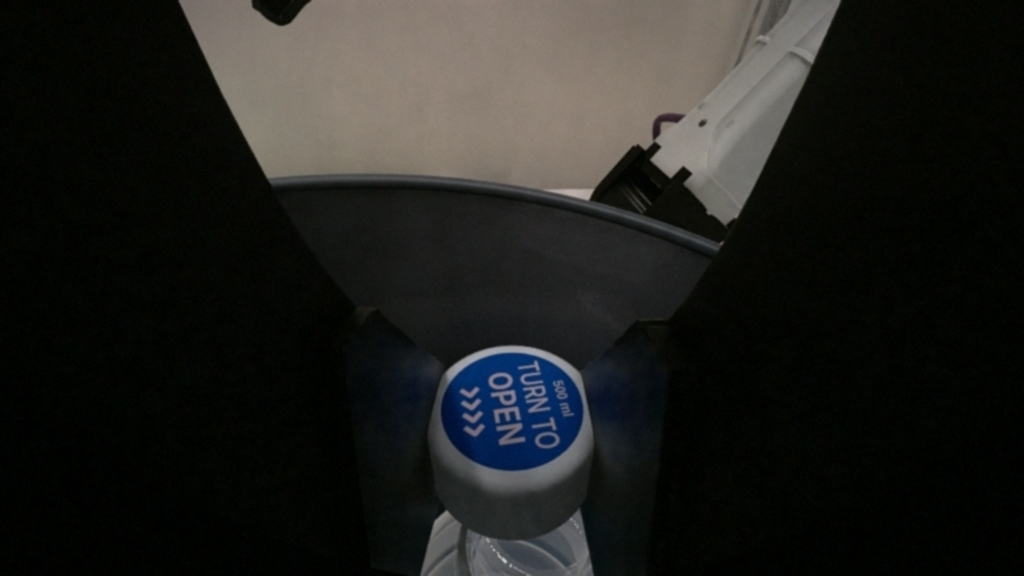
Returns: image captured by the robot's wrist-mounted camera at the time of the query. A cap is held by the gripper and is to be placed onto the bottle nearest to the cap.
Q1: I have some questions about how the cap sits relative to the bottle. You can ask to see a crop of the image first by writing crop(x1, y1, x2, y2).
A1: crop(360, 266, 670, 576)
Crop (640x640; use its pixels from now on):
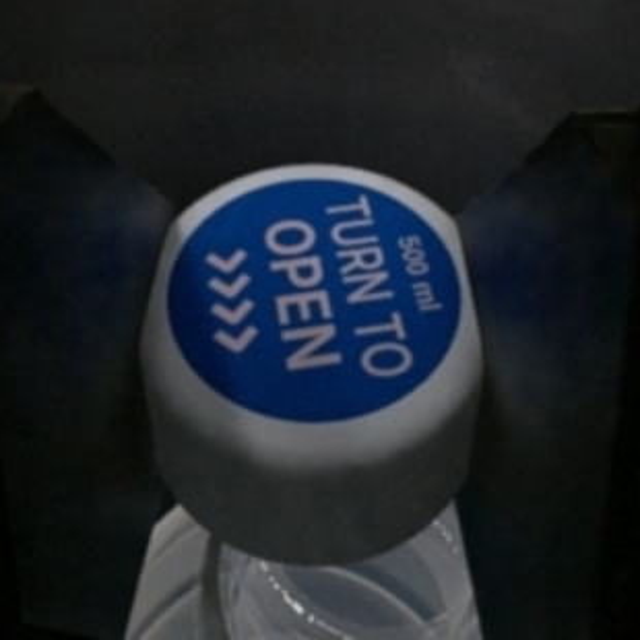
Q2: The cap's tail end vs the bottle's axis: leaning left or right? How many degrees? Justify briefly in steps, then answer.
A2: Lower end at [314, 394]
10 mm back along its center line: [314, 332]
If it were straight, that would be at [324, 331]
The difference has a component of 10.1 px left
At about 11.43 px/mm, that's 10.1 / 11.43 = 0.9 mm
Its tail end leans asin(0.9 / 10) = 5° that way, so its lower end points right
Answer: left, 5 degrees
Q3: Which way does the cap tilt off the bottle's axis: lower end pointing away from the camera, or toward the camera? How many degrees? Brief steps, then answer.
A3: Lower end at [314, 394]
10 mm back along its center line: [314, 332]
If it were straight, that would be at [324, 331]
The difference has a component of 2.6 px toward the camera
At about 9.72 px/mm, that's 2.6 / 9.72 = 0.3 mm
Its tail end leans asin(0.3 / 10) = 2° that way, so its lower end points away from the camera
Answer: away, 2 degrees
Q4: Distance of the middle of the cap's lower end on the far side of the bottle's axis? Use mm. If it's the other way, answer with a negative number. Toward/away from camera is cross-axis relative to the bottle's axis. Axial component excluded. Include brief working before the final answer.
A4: Lower end at [314, 394], bottle at [377, 497]
Gap along the axis ≈ 4.5 mm
Pushed straight on, it lands at [310, 420]
Its miss has a component of 56.7 px away from the camera
Scale that way ≈ 10.04 px/mm
Offset = 56.7 / 10.04 = 5.6 mm
Answer: 5.6
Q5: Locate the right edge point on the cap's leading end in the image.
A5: [480, 429]
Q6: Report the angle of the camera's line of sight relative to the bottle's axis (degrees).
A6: 28 degrees
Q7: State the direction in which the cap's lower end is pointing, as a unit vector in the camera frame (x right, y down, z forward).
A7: [0.00, 0.78, 0.63]
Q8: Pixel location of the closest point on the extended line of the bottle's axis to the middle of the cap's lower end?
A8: [384, 472]
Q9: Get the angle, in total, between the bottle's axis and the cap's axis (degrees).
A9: 5 degrees
